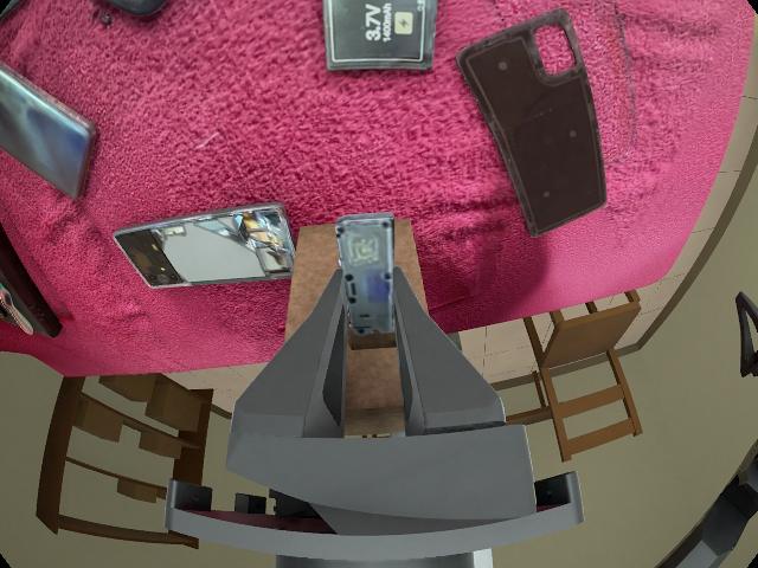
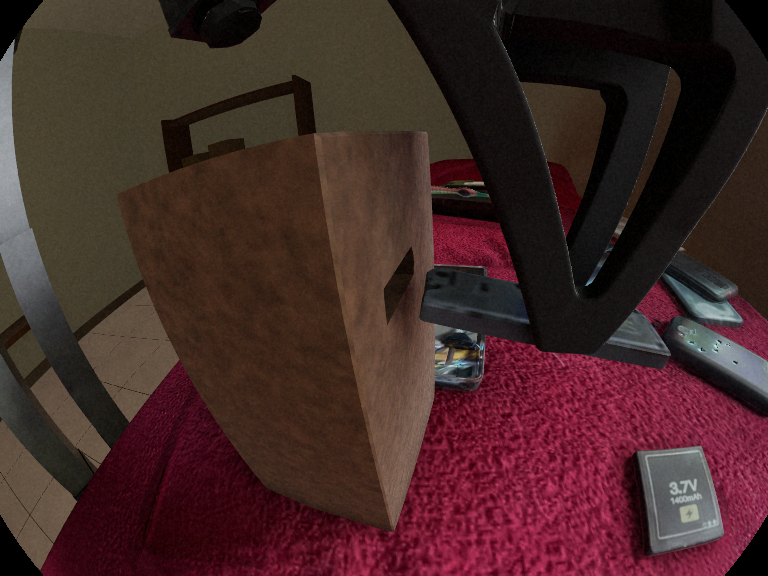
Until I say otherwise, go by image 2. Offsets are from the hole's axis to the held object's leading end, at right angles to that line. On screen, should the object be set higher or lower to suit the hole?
higher

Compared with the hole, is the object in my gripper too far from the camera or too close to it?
It's too far from the camera.

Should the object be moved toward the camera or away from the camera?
toward the camera

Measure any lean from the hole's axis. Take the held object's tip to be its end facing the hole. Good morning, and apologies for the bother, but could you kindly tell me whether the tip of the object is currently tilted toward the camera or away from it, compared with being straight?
Toward

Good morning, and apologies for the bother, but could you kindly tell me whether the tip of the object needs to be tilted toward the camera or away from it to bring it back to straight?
Away

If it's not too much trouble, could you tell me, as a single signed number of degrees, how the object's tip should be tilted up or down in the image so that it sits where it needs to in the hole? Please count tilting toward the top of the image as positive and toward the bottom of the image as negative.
-8°

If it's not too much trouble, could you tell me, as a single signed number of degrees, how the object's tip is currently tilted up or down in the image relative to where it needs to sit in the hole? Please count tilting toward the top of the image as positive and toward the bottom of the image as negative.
+8°
